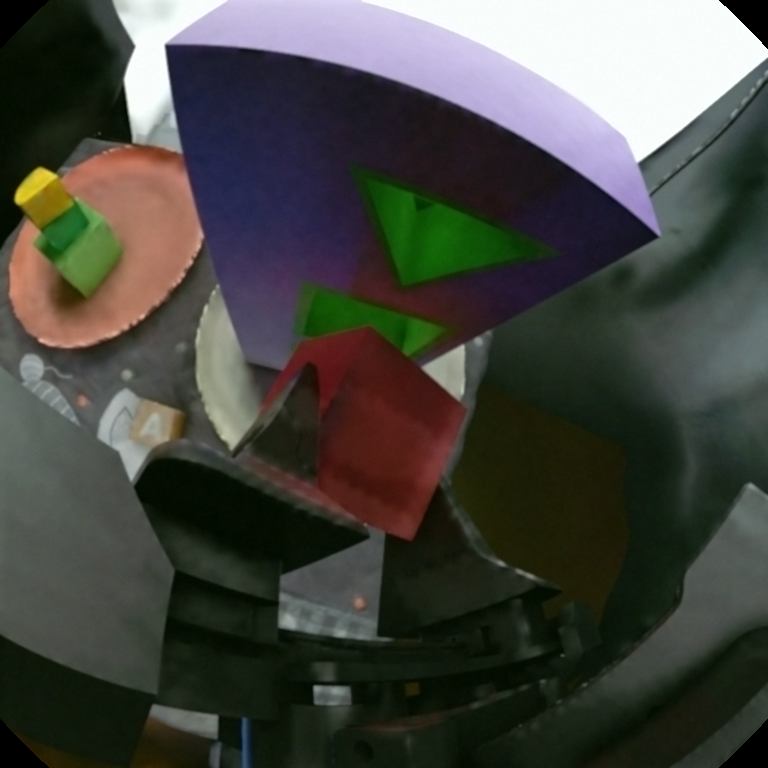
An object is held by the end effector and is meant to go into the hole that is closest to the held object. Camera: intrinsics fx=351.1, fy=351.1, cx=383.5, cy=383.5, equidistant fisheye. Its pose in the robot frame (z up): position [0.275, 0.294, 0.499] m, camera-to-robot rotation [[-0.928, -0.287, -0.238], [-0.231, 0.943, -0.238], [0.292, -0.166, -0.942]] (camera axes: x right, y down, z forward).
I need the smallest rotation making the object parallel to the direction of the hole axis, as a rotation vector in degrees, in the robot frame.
[-1, 0, 16]
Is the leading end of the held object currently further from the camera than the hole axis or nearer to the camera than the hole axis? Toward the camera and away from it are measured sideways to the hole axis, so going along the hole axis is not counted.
nearer
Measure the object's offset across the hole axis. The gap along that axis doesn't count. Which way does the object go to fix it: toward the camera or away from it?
Away from the camera, 12.6 mm.
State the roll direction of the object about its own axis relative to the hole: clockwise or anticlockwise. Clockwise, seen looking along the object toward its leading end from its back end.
clockwise
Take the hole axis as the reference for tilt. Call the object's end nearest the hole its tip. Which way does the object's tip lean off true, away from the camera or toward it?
Away
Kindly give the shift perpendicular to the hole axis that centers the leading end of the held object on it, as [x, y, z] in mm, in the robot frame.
[5.5, 0.3, -14.1]
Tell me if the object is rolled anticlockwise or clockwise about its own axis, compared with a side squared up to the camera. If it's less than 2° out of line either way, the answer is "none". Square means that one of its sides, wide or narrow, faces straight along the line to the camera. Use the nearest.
clockwise
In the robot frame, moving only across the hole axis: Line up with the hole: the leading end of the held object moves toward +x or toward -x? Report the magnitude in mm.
5.5 mm +x
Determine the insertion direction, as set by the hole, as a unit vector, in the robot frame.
[0.06, -1.00, 0.00]
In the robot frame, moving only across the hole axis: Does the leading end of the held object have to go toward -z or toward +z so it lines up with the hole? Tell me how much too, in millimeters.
14.1 mm -z
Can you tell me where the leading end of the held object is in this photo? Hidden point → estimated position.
(379, 372)
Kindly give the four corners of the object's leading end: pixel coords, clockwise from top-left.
(299, 340), (371, 323), (469, 408), (384, 402)
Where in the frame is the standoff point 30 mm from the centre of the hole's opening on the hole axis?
(351, 401)
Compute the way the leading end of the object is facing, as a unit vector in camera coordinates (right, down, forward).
[0.42, -0.85, 0.30]
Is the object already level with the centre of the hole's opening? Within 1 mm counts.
no
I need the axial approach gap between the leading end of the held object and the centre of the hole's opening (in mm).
19.5
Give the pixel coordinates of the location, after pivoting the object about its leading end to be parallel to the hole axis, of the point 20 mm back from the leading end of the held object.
(369, 425)
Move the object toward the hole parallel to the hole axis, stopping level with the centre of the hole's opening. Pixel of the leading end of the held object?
(388, 324)
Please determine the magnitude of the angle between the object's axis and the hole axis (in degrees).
16
